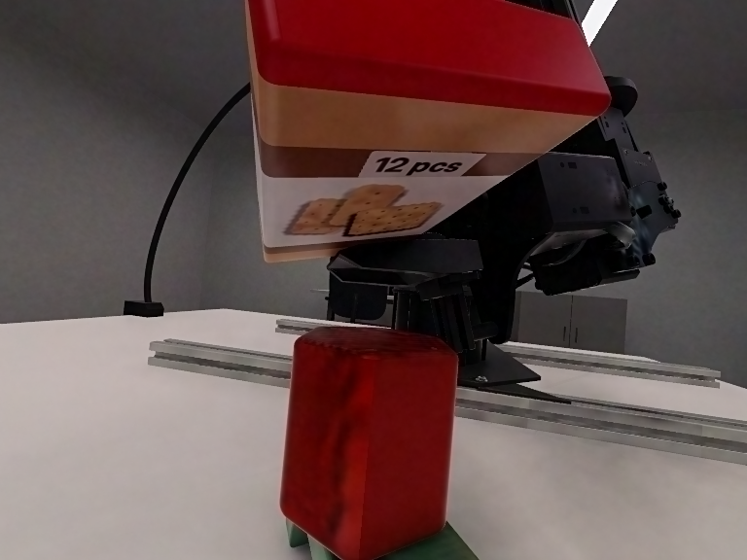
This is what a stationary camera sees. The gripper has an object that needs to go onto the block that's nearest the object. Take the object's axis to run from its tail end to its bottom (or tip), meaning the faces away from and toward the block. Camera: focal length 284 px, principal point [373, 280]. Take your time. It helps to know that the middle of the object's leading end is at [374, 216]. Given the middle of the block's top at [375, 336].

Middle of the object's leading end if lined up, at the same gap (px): [384, 226]
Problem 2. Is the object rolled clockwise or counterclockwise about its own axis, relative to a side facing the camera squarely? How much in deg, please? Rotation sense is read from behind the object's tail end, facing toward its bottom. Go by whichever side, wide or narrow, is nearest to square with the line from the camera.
Counterclockwise, 24°
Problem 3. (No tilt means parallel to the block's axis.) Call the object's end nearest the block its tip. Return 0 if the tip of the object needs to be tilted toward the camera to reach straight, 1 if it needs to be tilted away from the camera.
1
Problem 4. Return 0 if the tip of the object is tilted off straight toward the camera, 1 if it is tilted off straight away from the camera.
0
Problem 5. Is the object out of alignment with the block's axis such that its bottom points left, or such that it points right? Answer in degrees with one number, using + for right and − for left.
+15
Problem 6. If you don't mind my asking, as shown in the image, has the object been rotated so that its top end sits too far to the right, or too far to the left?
Its top end sits 15° too far to the left.
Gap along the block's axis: 3.00 cm
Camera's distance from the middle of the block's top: 7.8 cm
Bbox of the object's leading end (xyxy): [257, 51, 620, 264]
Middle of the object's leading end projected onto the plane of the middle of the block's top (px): [363, 343]
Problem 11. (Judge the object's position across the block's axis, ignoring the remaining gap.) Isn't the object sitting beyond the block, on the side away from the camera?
No
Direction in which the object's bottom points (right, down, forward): [0.18, 0.98, -0.12]
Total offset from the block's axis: 1.05 cm
